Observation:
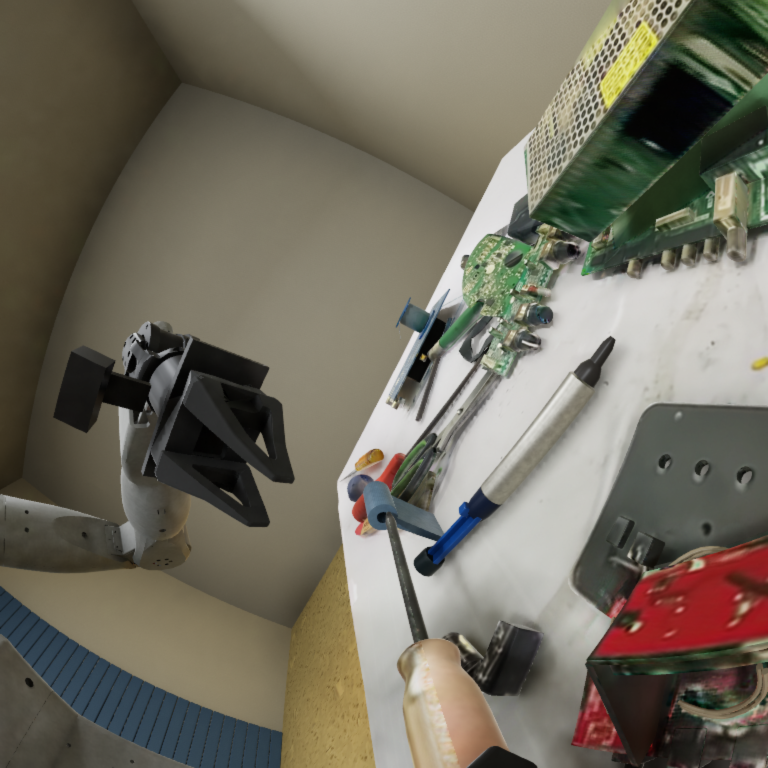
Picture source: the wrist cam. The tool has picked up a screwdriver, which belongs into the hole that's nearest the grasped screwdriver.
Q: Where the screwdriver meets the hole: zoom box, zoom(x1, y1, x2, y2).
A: zoom(350, 440, 450, 540)
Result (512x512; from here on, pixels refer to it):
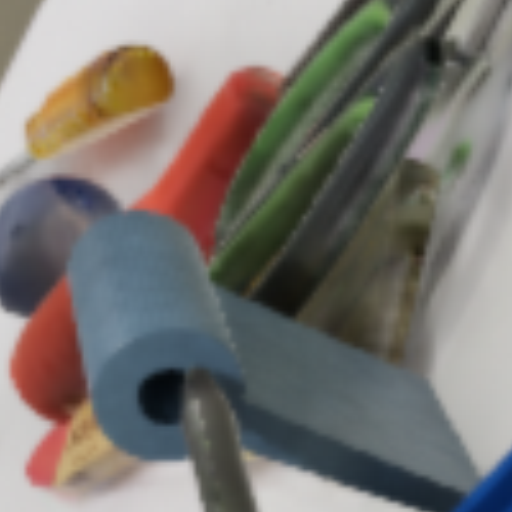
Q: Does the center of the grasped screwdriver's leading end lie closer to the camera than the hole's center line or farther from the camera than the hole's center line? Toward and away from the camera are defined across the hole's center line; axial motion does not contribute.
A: closer
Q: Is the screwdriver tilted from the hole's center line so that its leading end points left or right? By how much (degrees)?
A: 0°
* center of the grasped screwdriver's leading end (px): (197, 376)
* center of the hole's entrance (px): (169, 397)
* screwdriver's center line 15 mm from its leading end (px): (212, 431)
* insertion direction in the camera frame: [-0.13, -0.13, 0.98]
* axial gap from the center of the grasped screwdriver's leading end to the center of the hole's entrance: 0 mm
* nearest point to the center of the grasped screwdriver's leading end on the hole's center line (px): (169, 398)
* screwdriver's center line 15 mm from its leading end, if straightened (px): (214, 432)
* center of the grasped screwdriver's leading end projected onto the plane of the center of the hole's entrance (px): (196, 375)
